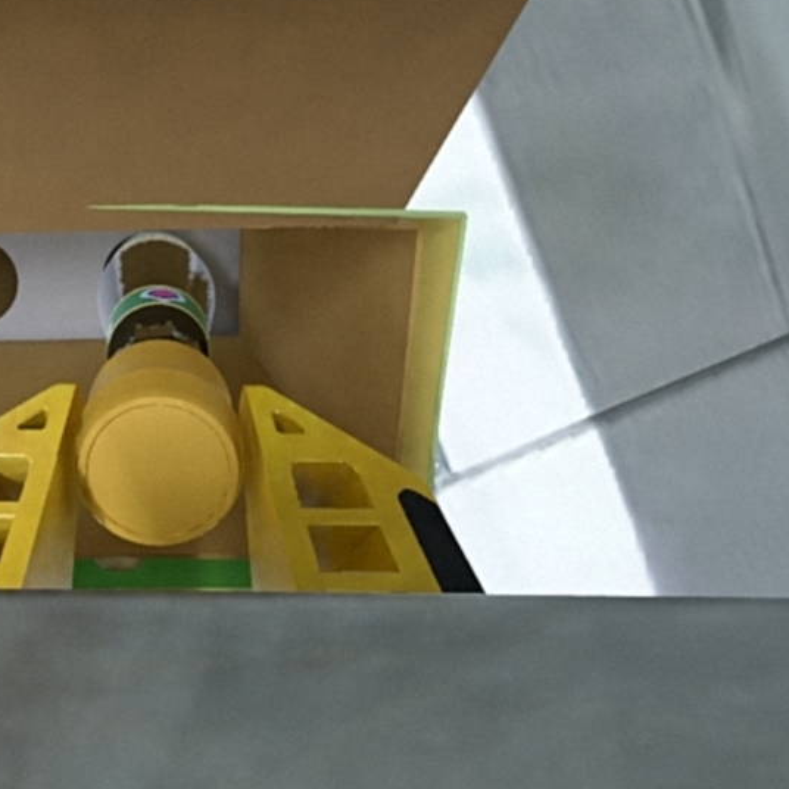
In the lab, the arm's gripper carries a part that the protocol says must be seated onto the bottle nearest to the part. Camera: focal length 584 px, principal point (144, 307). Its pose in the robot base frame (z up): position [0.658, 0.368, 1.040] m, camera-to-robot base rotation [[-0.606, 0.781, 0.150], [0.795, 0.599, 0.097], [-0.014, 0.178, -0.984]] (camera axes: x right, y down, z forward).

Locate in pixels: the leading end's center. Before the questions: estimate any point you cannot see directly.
(159, 407)

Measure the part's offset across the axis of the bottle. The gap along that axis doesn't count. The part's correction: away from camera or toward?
Away from the camera.

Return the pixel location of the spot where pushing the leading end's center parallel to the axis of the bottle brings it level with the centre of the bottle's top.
(158, 375)

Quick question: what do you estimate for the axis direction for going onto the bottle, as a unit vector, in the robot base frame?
[0.00, 0.00, -1.00]

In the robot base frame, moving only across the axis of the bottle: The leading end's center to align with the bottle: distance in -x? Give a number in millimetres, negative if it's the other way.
-1.1

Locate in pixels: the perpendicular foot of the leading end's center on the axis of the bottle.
(160, 413)

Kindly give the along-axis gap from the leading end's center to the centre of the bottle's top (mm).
25.7

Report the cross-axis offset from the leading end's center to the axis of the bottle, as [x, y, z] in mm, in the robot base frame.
[1.1, 1.3, 0.0]

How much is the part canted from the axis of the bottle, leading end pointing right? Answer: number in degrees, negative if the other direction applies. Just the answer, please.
1

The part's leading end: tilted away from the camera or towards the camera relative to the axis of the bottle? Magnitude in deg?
1° towards

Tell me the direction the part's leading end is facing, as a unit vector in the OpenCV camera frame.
[0.03, -0.19, 0.98]

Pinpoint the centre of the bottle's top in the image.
(159, 381)

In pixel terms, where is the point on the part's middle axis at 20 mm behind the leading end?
(158, 441)
